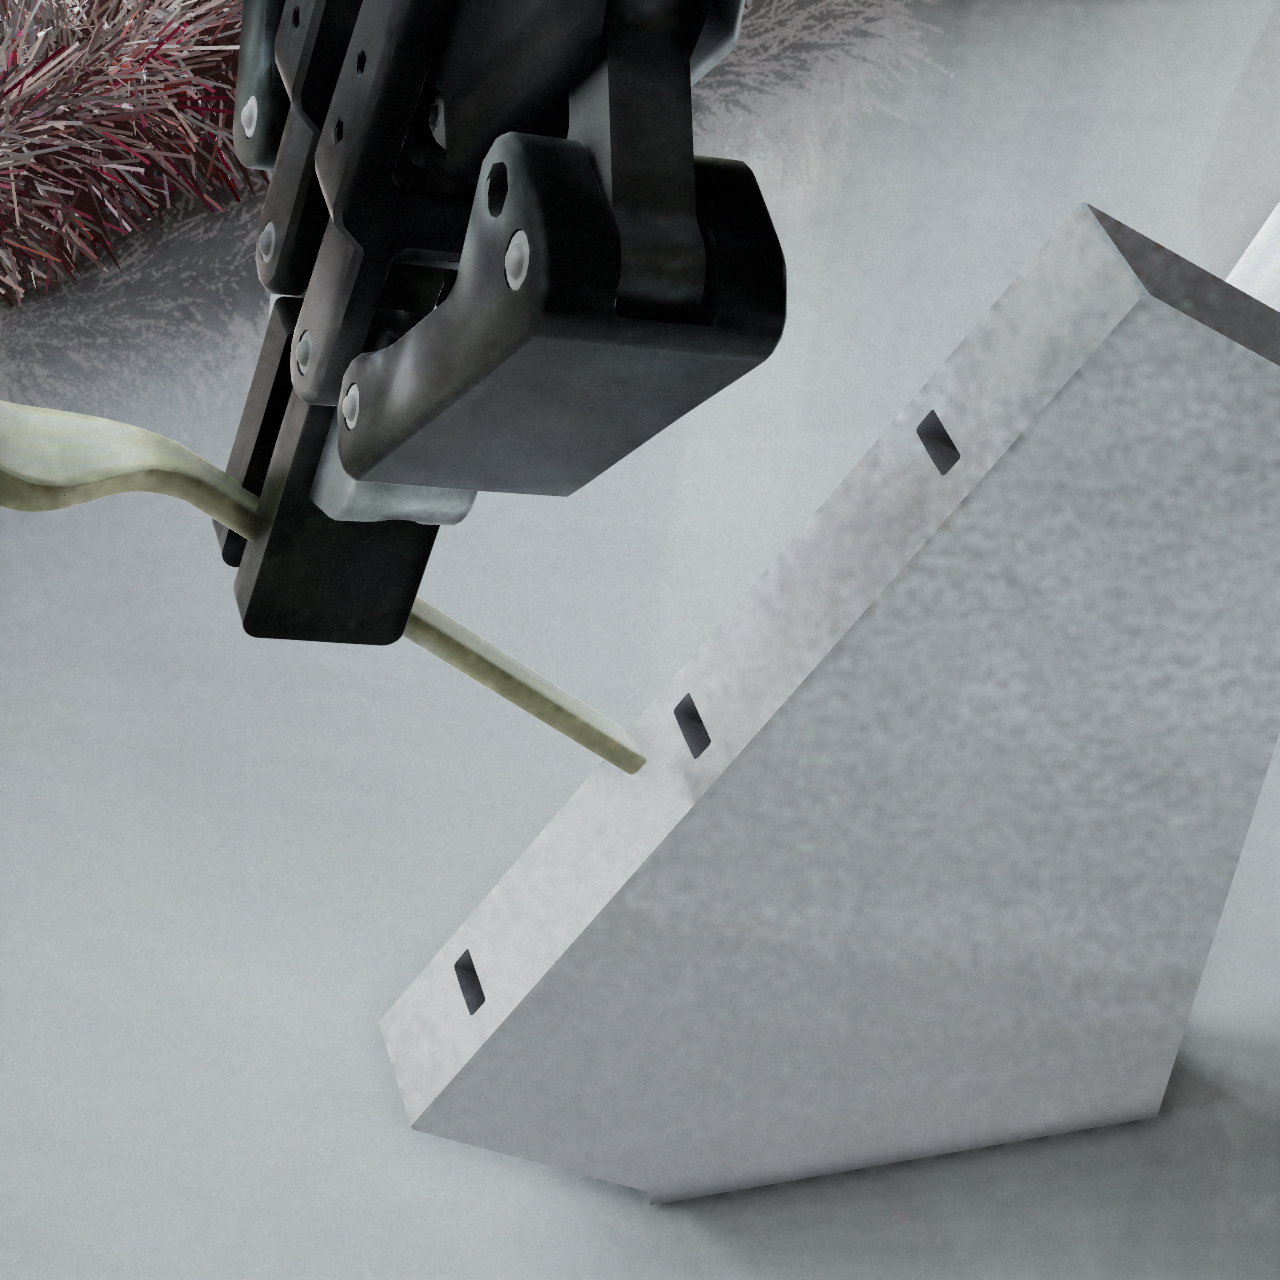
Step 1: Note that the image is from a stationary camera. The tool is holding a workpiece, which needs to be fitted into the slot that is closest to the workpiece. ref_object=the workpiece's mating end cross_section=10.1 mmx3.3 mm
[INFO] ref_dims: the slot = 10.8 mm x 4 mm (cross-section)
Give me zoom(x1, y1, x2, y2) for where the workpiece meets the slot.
zoom(450, 610, 820, 980)
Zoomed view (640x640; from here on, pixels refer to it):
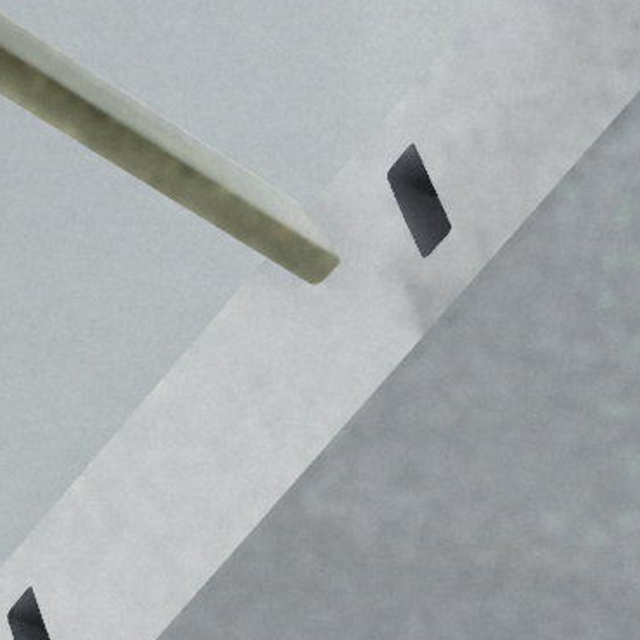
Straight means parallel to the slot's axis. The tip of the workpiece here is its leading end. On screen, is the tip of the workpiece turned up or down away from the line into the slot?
down
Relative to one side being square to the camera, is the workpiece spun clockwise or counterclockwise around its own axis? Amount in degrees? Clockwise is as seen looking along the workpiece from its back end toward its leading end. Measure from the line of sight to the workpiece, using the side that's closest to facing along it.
clockwise, 14.0 deg
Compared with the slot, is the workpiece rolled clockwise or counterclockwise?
counterclockwise
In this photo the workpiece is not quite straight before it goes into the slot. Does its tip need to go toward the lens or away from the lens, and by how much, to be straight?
Toward the lens, 5.3°
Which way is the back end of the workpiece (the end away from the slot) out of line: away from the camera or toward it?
Toward it
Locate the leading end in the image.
[307, 246]
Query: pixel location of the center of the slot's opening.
[418, 201]
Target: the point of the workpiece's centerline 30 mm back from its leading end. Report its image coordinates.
[58, 90]
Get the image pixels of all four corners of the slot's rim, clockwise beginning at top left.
[413, 140], [452, 228], [423, 262], [384, 174]
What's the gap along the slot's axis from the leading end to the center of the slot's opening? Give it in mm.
9.8 mm
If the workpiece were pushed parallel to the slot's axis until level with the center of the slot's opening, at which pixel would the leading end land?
[398, 279]
